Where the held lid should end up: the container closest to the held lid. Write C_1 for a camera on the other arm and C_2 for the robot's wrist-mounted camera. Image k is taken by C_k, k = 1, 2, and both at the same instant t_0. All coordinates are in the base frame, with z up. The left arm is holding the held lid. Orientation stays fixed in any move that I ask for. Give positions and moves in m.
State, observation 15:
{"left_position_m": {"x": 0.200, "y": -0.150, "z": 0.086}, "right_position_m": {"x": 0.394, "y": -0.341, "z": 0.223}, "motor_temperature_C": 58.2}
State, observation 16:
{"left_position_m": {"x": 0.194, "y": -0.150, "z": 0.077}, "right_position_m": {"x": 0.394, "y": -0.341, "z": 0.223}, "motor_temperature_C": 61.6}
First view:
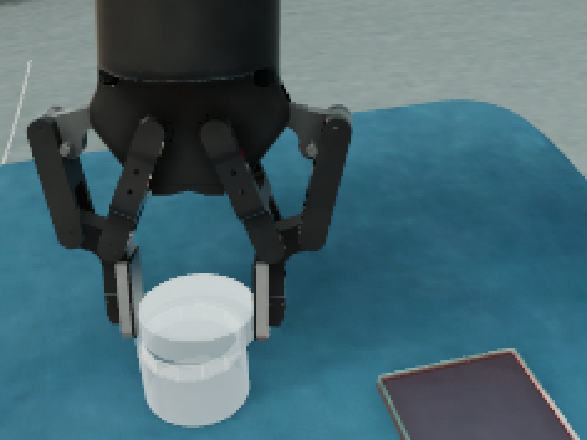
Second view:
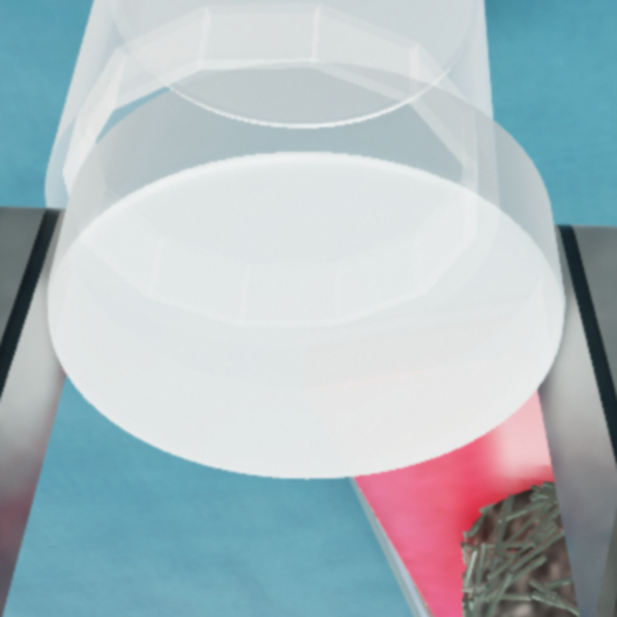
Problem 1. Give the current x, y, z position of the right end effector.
{"x": 0.394, "y": -0.341, "z": 0.223}

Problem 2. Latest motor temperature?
61.6 C

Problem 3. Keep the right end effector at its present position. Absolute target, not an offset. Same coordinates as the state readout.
{"x": 0.394, "y": -0.341, "z": 0.223}
